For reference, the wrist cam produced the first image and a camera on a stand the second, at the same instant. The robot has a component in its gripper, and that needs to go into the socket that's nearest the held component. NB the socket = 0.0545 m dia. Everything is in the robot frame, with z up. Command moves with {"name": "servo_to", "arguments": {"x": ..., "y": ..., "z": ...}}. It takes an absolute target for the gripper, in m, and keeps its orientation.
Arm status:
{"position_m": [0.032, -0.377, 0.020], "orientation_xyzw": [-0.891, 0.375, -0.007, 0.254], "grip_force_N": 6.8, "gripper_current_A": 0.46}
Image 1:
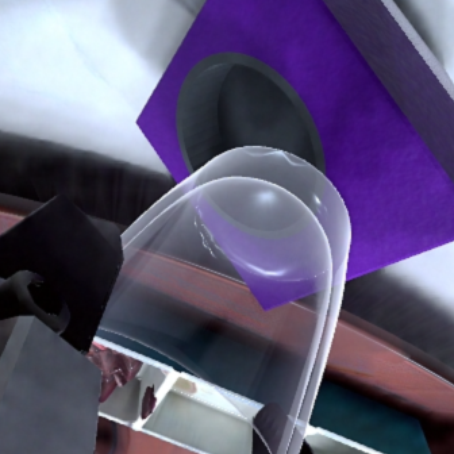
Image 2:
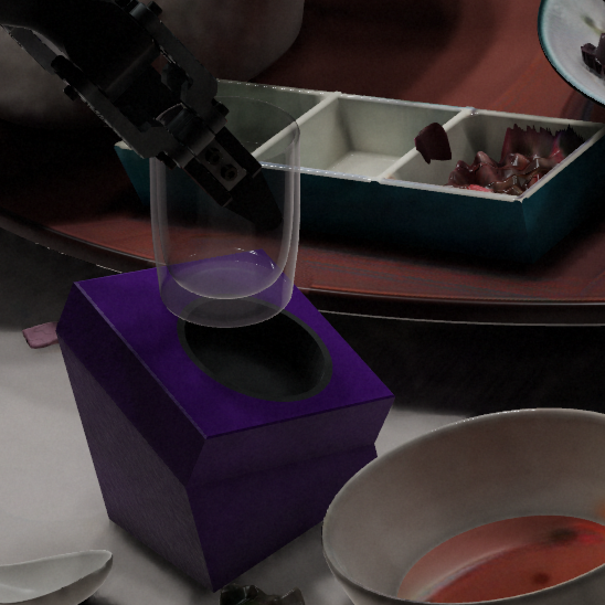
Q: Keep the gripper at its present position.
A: {"name": "servo_to", "arguments": {"x": 0.032, "y": -0.377, "z": 0.020}}
